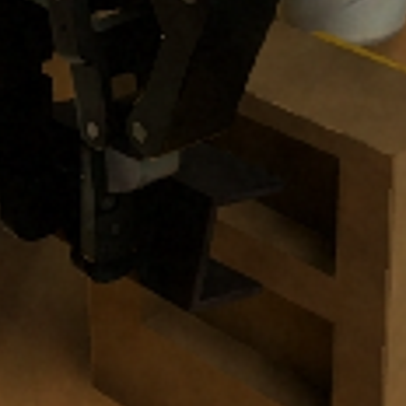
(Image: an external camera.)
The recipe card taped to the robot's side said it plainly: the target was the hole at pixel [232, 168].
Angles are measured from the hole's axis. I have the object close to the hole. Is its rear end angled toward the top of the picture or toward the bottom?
Top

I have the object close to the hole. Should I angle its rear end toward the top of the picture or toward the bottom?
Bottom

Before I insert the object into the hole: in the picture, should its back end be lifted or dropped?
Dropped

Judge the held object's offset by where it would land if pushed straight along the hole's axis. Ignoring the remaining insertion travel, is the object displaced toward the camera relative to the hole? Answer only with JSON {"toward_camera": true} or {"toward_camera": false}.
{"toward_camera": false}

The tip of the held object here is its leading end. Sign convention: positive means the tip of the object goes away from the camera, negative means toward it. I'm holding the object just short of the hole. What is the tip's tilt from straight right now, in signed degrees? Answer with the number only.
9.9
